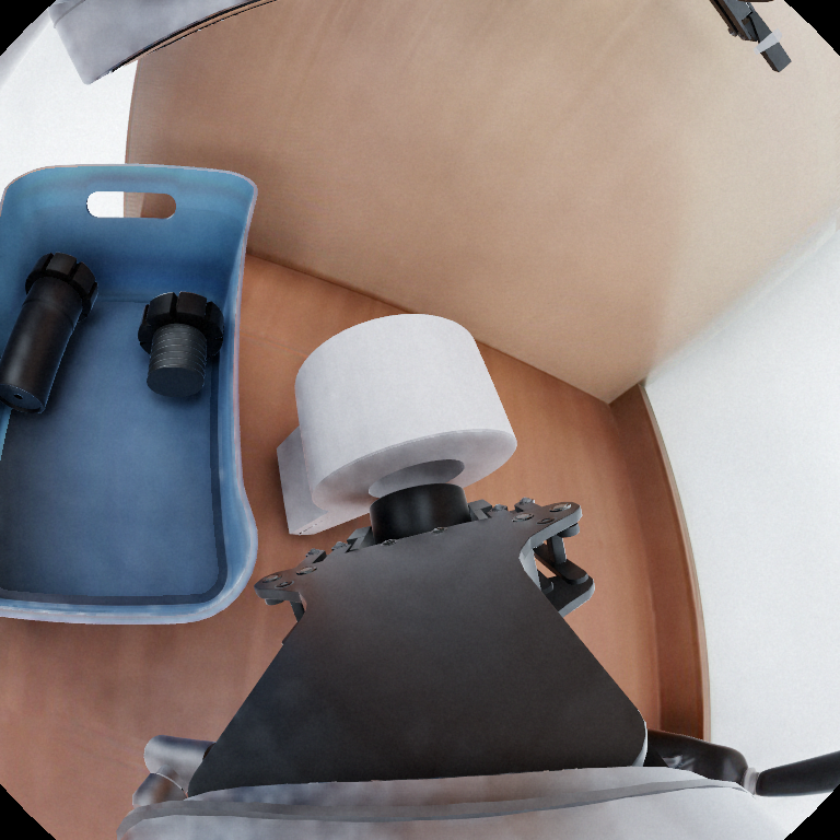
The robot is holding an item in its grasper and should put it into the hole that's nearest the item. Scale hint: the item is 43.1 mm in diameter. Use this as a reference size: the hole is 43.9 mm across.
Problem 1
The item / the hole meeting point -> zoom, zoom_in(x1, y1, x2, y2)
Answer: zoom_in(310, 420, 480, 590)
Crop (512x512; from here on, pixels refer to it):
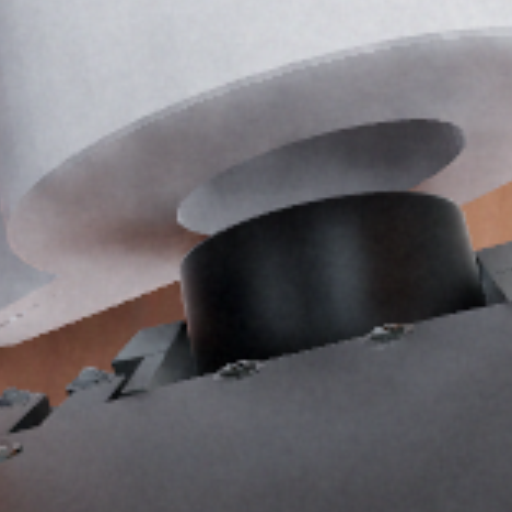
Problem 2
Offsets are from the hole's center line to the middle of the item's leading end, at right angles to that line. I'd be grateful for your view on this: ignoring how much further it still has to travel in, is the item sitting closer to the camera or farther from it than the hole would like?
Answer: farther
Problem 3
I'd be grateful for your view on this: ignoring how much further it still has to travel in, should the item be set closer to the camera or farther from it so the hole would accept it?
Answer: closer
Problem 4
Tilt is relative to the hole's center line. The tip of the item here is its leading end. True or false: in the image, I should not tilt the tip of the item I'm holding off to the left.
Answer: False
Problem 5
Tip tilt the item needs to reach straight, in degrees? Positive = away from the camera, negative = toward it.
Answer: -4°
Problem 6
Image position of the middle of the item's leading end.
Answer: (321, 245)
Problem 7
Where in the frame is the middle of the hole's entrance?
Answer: (323, 182)
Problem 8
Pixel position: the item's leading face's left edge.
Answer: (180, 275)
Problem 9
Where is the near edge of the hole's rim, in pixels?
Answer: (311, 136)
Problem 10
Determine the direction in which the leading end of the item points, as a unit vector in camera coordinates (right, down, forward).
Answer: [-0.20, -0.85, 0.48]
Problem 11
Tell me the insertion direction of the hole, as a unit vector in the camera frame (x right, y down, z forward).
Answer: [-0.27, -0.87, 0.42]
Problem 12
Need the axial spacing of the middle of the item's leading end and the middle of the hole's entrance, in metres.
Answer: 0.0078 m
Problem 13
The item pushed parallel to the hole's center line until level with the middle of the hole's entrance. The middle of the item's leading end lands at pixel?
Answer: (307, 196)
